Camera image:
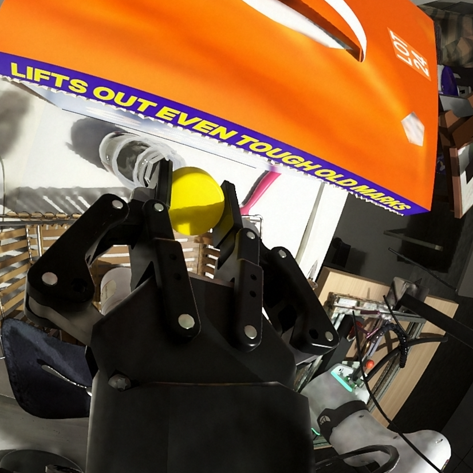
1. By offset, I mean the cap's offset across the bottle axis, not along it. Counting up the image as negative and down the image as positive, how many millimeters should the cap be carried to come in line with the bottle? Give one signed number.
-8.6 mm
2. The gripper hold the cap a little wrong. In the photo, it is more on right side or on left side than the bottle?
Right side
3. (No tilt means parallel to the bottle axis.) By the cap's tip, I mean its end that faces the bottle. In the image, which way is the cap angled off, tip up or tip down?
Tip up
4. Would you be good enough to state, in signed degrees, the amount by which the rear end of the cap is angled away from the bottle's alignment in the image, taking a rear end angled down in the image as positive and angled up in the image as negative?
+7°
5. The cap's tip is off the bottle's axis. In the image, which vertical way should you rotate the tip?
Down
